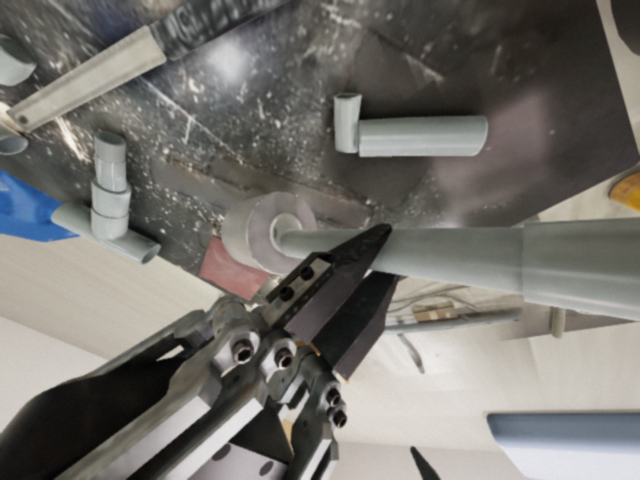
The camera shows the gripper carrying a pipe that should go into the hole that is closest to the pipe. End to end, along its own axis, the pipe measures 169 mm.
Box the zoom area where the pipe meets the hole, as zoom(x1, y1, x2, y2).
zoom(260, 180, 360, 280)
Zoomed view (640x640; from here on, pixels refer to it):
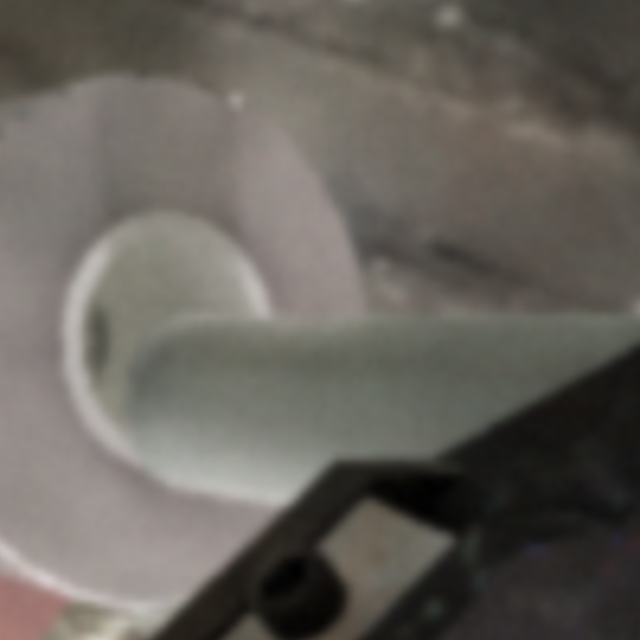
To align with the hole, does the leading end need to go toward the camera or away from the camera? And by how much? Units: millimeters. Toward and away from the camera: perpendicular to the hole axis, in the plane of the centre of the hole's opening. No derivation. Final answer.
toward, 1.4 mm
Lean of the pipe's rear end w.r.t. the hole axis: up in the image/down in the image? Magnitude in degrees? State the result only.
up, 1 degree
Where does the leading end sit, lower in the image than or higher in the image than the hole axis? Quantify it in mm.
lower, 7.2 mm
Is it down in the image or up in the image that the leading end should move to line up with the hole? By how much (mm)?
up, 7.2 mm
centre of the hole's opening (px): [174, 342]
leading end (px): [190, 402]
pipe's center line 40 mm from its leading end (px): [414, 418]
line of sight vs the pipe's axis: 34 degrees
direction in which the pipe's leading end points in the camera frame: [-0.68, -0.03, 0.74]
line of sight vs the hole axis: 34 degrees
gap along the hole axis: 2.2 mm
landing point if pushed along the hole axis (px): [179, 401]
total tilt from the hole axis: 1 degree
